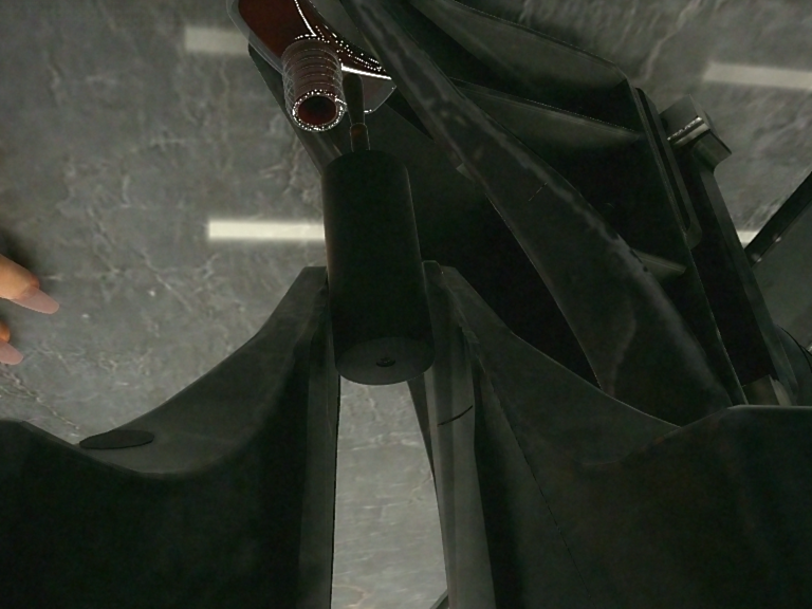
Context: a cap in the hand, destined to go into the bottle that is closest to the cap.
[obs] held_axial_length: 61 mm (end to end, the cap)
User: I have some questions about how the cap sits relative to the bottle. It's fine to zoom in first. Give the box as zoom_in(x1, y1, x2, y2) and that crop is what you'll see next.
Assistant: zoom_in(270, 0, 520, 250)
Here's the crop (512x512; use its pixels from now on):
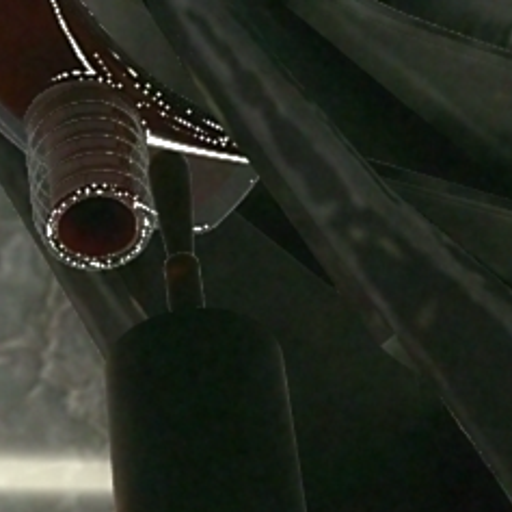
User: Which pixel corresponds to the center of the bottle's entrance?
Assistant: [97, 227]
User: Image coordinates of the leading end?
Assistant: [167, 161]
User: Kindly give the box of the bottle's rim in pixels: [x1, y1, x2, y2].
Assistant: [58, 198, 135, 256]
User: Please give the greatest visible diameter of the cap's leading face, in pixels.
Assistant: 42
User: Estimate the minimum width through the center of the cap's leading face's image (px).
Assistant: 32
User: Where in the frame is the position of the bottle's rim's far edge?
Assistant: [101, 256]
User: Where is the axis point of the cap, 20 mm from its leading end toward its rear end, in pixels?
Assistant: [186, 324]
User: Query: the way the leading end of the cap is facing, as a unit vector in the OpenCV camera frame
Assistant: [-0.11, -0.84, 0.54]
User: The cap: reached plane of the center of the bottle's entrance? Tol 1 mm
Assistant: Yes
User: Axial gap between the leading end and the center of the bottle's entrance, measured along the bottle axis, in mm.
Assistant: 0 mm
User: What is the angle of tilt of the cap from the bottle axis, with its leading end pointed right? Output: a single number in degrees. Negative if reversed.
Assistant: 0.8
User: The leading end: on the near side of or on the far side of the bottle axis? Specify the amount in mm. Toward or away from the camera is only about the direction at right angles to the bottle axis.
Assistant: 8 mm to the near side
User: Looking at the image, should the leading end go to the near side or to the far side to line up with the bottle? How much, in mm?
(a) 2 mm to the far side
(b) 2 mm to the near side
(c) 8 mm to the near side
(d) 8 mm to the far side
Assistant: d
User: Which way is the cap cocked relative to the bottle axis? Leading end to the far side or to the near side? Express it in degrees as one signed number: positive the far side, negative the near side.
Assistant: -1.2
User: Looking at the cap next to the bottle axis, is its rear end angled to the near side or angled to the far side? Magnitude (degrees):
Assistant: 1.2° to the far side
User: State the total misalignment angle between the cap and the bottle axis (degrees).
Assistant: 1.4
